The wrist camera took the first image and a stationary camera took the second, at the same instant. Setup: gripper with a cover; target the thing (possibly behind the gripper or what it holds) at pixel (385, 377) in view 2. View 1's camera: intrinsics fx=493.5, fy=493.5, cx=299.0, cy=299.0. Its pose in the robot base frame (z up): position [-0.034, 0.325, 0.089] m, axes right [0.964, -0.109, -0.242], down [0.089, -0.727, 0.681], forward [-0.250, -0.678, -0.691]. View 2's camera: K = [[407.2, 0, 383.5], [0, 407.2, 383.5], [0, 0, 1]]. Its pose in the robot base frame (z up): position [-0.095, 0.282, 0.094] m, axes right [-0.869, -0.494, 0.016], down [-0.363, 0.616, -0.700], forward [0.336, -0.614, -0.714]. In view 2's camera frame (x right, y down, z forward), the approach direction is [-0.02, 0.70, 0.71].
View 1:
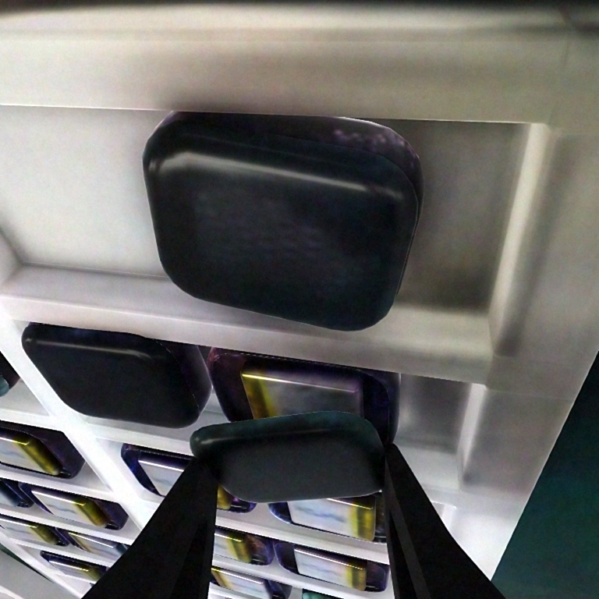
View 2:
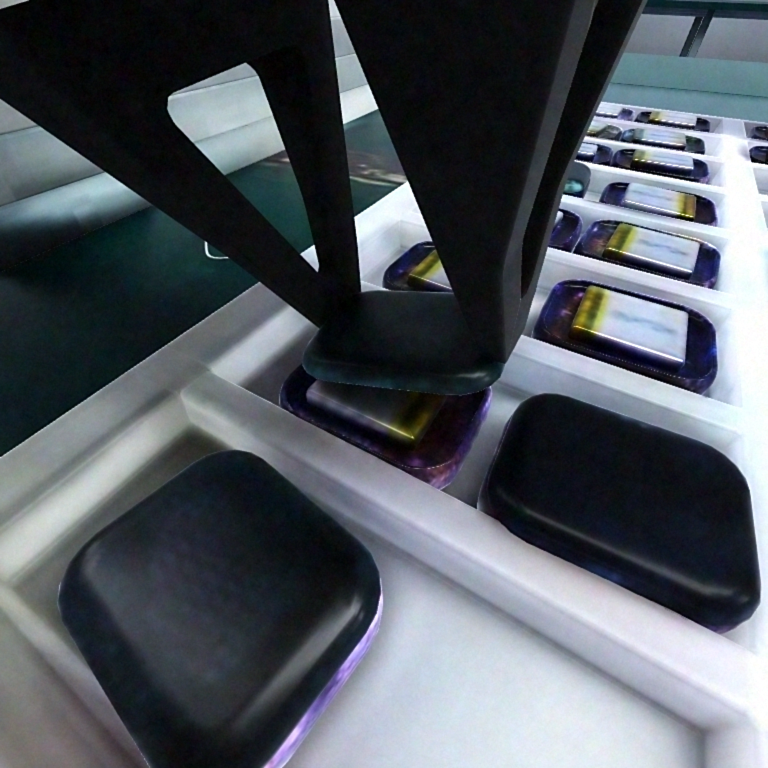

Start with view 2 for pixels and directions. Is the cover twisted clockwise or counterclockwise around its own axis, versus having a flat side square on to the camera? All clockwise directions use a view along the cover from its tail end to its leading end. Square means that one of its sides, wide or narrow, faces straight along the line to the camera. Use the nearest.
Clockwise

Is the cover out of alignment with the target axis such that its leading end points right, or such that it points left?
Right

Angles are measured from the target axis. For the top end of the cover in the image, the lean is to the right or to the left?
left

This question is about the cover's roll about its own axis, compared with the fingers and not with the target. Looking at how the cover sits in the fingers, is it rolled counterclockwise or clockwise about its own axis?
Counterclockwise

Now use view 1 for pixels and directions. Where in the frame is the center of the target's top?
[302, 415]

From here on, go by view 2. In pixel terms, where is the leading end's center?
[408, 337]

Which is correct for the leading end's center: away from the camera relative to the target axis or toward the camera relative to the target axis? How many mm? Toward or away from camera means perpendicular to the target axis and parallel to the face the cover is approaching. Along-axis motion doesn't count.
Away, 7 mm

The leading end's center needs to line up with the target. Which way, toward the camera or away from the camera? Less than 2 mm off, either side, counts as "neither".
Toward

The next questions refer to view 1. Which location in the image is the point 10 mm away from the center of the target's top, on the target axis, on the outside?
[292, 451]

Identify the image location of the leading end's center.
[292, 458]

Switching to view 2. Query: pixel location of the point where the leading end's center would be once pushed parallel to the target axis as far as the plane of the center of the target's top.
[406, 360]

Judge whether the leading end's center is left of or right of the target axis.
Right

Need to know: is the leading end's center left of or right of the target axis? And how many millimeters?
Right, 5 mm

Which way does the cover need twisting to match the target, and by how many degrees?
Clockwise, 11.6°

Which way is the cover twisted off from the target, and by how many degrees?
Counterclockwise, 11.6°

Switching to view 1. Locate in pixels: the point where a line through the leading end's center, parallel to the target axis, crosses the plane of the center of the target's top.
[299, 432]

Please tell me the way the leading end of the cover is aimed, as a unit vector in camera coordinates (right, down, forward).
[0.06, -0.71, 0.70]

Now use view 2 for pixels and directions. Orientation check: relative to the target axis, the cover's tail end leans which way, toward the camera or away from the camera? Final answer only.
Away

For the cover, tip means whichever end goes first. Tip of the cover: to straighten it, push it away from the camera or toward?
Away

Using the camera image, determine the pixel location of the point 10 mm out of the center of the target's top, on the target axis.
[386, 346]

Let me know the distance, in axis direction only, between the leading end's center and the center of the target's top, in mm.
7 mm
